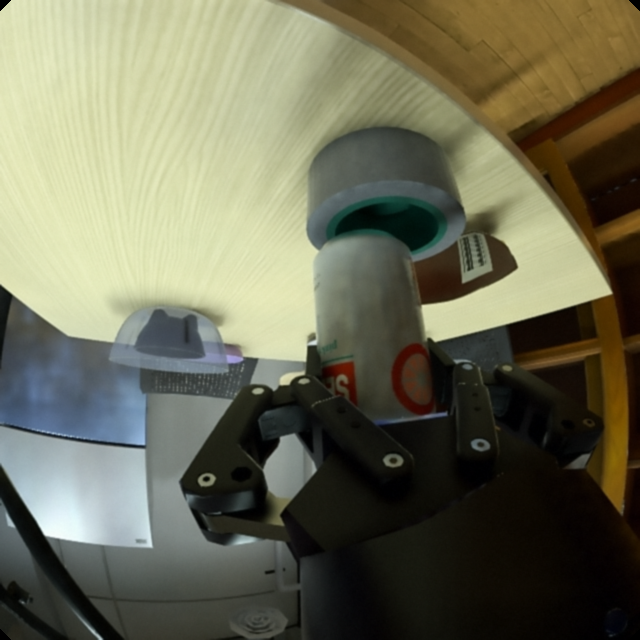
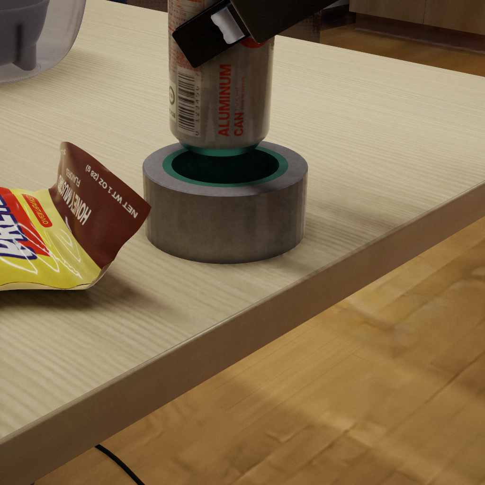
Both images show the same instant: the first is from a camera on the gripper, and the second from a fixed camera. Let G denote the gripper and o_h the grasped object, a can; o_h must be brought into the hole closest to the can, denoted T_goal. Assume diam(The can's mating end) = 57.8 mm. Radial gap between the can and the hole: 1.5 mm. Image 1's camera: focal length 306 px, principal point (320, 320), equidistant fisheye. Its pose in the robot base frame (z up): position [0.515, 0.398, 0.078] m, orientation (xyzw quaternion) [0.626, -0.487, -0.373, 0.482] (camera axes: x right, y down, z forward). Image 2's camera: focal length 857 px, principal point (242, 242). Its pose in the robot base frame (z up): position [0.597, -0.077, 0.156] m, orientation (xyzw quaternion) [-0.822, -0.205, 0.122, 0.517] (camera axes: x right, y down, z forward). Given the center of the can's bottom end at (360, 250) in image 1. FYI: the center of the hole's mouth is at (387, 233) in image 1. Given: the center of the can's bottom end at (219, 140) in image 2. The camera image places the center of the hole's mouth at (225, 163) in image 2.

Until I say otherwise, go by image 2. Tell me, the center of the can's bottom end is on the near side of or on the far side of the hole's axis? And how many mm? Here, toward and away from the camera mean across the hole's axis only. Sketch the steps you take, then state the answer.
Image 2: leading end at (219, 140), hole at (225, 163)
Image 1: leading end at (360, 250), hole at (387, 233)
Let g be the gap along the axis, d the offset away from image 2's camera, and s the offset to the right in image 2
s ≈ -3.6 mm
In image 2 it looks 13.2 mm out along the axis: 0.94 g + 0.35 d = 13.2
In image 1 it looks -16.9 mm across the axis (right is positive): -1.0 d = -16.9
Solving: g = 7.8 mm, d = 16.9 mm
=> Far side, 16.9 mm
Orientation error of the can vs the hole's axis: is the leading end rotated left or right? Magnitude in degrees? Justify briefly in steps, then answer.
Leading end at (219, 140)
30 mm back along its center line: (220, 91)
If it were straight, that would be at (219, 90)
The difference has a component of 1.3 px right
At about 1.78 px/mm, that's 1.3 / 1.78 = 0.7 mm
Its back end leans asin(0.7 / 30) = 1° that way, so its leading end points left
=> Left, 1°
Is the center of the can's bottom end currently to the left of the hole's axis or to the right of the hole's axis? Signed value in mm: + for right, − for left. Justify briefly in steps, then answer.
Leading end at (219, 140), hole at (225, 163)
Gap along the axis ≈ 7.8 mm
Pushed straight in, it lands at (219, 153)
Its miss has a component of 6.3 px left
Scale that way ≈ 1.74 px/mm
Offset = 6.3 / 1.74 = 3.6 mm
=> -3.6
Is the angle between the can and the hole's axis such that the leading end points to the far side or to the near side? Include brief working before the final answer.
If it were straight, the can would be seen about 71° from end-on
It's seen about 67° from end-on
Its back end leans 71 - 67 = 4° to the near side, so its leading end points to the far side
=> Far side
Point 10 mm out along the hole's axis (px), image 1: (388, 248)
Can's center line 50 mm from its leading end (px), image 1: (370, 333)
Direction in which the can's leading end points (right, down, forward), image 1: [-0.06, -0.95, 0.30]
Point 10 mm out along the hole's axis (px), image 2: (225, 146)
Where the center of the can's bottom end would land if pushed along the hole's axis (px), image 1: (359, 239)
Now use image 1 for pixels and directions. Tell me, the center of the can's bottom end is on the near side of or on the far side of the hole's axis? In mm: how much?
Far side, 4.5 mm
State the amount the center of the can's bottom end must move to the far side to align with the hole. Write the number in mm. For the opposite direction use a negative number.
-4.5
